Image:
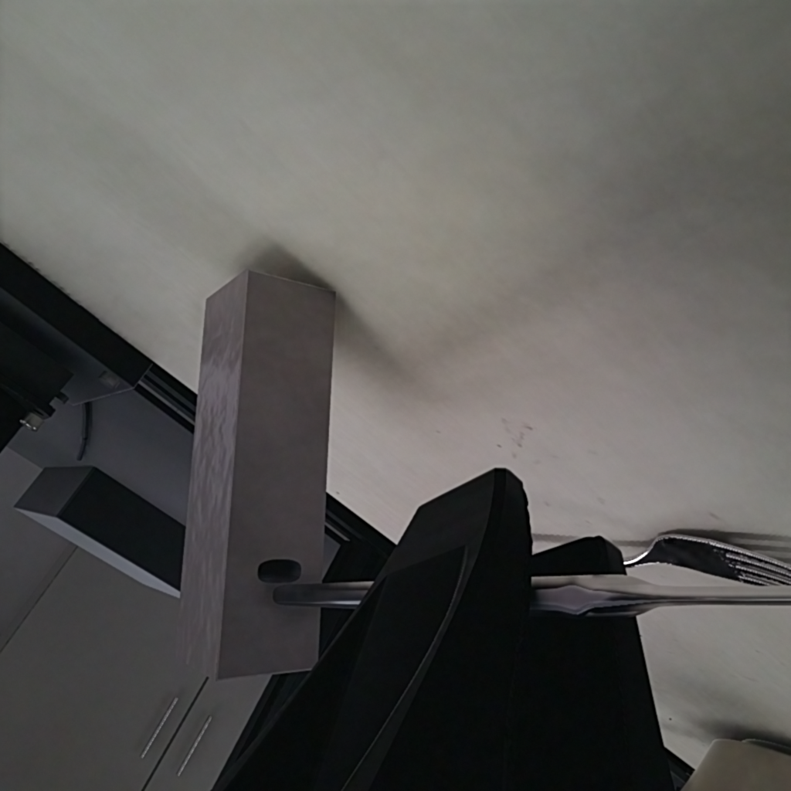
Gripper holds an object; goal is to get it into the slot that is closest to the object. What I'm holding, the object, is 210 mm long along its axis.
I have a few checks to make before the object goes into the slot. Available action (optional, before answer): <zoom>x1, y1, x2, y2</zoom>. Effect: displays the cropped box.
<zoom>230, 530, 370, 670</zoom>
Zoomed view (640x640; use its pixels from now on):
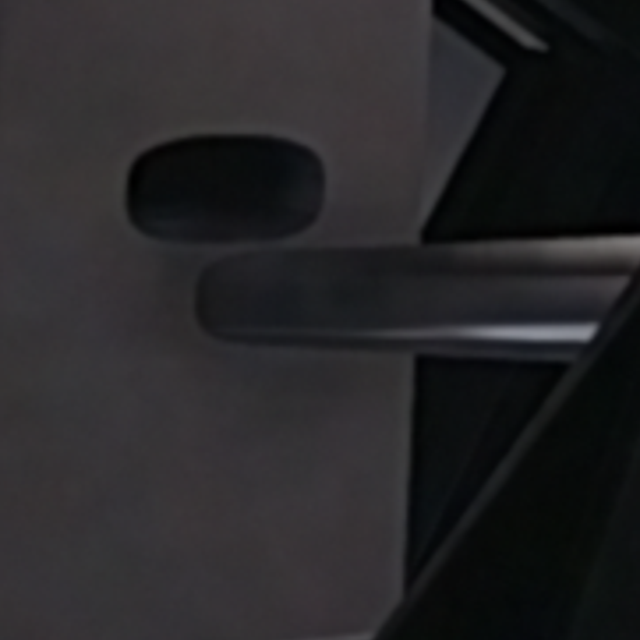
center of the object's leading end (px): (267, 296)
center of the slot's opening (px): (227, 188)
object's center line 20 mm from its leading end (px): (400, 295)
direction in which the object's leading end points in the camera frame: [-0.47, 0.26, 0.84]
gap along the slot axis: 4 mm
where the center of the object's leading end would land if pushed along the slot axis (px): (235, 289)
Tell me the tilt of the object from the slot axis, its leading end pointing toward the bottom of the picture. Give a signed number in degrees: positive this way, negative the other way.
5
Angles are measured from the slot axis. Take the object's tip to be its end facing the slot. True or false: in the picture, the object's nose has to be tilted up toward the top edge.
True
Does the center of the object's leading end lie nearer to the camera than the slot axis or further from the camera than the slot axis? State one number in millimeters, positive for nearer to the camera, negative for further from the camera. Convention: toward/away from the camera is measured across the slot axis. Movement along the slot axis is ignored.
-2
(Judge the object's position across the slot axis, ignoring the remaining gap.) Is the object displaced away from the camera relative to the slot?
Yes
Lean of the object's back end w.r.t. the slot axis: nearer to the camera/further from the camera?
nearer
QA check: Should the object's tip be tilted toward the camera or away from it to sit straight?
The tip should be tilted 8° toward the camera.
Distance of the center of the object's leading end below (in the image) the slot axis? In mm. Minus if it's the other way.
5
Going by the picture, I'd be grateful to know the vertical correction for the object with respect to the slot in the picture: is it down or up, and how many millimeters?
Up, 5 mm
